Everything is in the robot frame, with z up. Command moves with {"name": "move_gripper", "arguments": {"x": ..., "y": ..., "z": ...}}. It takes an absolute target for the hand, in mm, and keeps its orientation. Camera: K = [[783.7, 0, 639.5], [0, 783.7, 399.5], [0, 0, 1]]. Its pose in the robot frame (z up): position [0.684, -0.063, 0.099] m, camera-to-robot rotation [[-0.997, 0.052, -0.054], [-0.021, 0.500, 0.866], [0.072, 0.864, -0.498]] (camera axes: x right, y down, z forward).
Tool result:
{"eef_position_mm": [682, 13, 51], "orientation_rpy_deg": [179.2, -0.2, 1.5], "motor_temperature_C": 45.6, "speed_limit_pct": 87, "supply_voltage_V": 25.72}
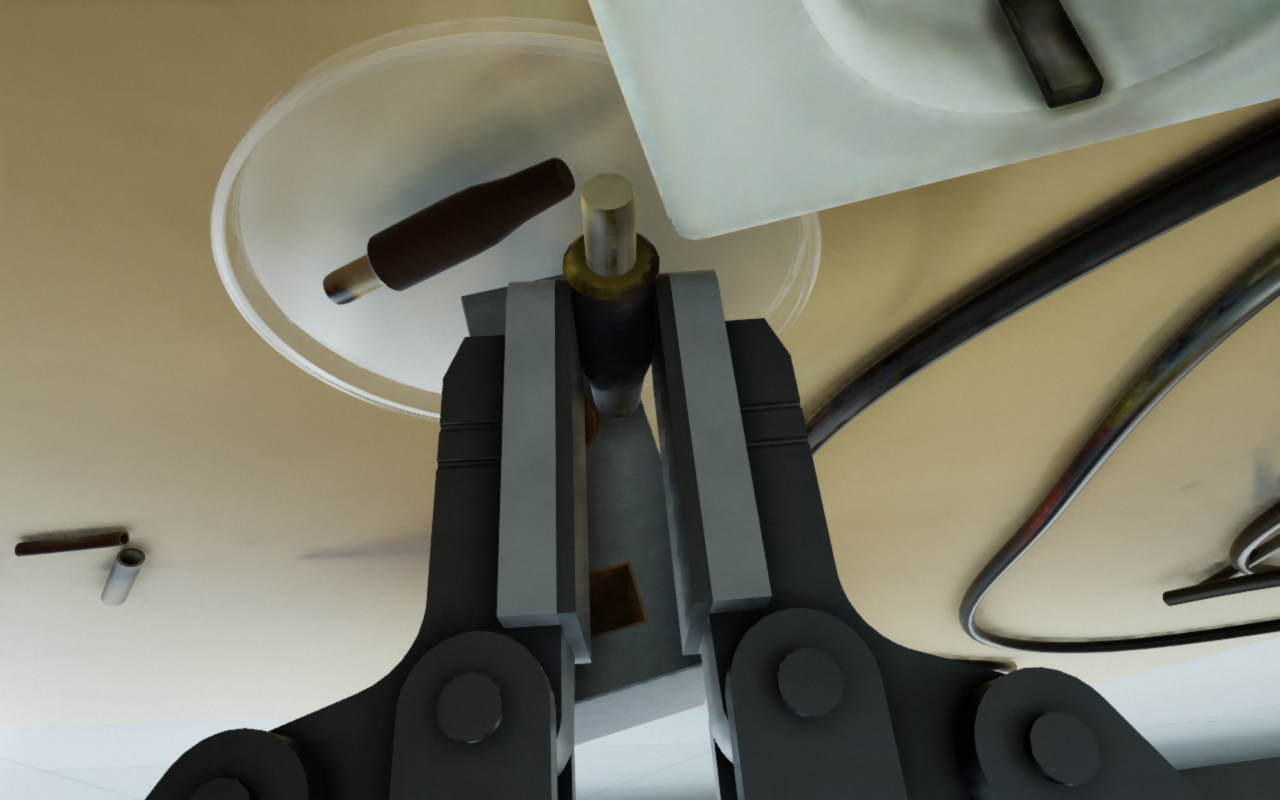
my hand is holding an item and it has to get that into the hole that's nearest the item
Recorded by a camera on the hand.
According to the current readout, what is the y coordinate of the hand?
13 mm

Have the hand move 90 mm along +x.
{"name": "move_gripper", "arguments": {"x": 772, "y": 13, "z": 51}}
